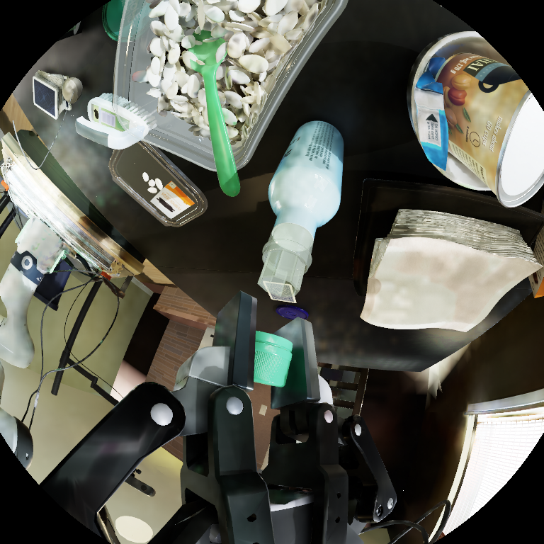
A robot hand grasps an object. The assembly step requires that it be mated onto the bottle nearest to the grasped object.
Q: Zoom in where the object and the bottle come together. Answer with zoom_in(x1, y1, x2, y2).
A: zoom_in(170, 230, 350, 410)
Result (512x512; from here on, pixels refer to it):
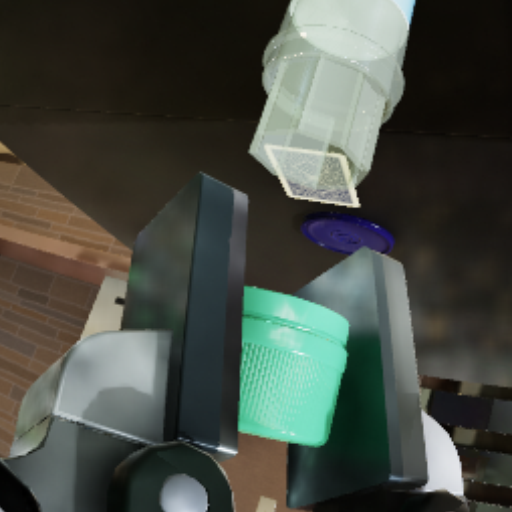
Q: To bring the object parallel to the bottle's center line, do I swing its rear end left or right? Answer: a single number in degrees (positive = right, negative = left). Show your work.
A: Leading end at [265, 309]
10 mm back along its center line: [250, 374]
If it were straight, that would be at [246, 373]
The difference has a component of 4.5 px right
At about 7.0 px/mm, that's 4.5 / 7.0 = 0.6 mm
Its rear end leans asin(0.6 / 10) = 3° that way, so its leading end points left
Answer: -3
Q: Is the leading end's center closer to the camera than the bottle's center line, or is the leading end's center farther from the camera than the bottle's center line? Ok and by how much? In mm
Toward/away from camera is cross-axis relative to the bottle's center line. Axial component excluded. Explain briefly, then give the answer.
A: Leading end at [265, 309], bottle at [307, 161]
Gap along the axis ≈ 26.2 mm
Pushed straight on, it lands at [310, 157]
Its miss has a component of 4.4 px closer to the camera
Scale that way ≈ 2.69 px/mm
Offset = 4.4 / 2.69 = 1.6 mm
Answer: closer, 1.6 mm
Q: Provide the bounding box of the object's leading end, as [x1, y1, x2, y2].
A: [183, 280, 349, 332]
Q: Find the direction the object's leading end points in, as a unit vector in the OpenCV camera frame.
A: [0.20, -0.84, 0.50]
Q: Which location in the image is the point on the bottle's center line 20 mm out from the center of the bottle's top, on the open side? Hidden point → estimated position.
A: [274, 273]
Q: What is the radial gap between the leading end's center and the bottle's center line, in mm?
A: 1.7 mm
